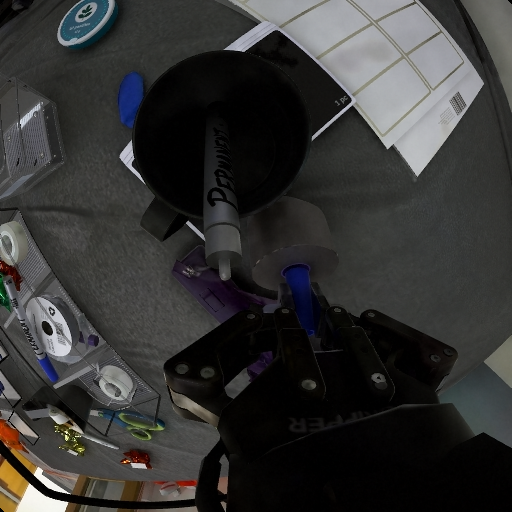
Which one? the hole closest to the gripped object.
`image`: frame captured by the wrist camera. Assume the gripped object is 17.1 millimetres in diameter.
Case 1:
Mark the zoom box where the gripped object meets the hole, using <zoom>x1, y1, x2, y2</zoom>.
<zoom>250, 240, 350, 340</zoom>
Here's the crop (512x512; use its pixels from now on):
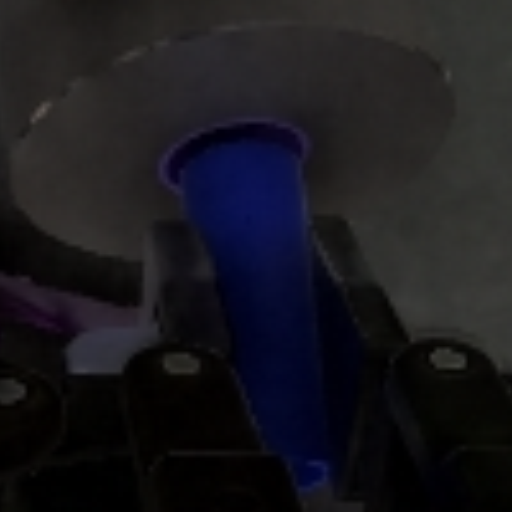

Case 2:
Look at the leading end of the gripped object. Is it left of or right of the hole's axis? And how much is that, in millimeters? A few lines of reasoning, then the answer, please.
Leading end at (240,173), hole at (234,160)
Gap along the axis ≈ 2.3 mm
Pushed straight in, it lands at (237,159)
Its miss has a component of 3.0 px right
Scale that way ≈ 7.08 px/mm
Offset = 3.0 / 7.08 = 0.4 mm
=> Right, 0.4 mm

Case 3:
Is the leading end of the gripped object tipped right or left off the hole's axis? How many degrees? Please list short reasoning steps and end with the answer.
Leading end at (240,173)
30 mm back along its center line: (261,370)
If it were straight, that would be at (278,372)
The difference has a component of 16.0 px left
At about 7.76 px/mm, that's 16.0 / 7.76 = 2.1 mm
Its tail end leans asin(2.1 / 30) = 4° that way, so its leading end points right
=> Right, 4°
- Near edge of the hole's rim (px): (227,125)
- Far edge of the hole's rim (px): (241,192)
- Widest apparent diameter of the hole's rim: 139 px
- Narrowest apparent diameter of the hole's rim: 67 px
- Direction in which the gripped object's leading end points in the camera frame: [-0.01, -0.80, 0.60]
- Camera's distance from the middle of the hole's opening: 17.9 cm
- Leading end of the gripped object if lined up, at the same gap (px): (237,174)
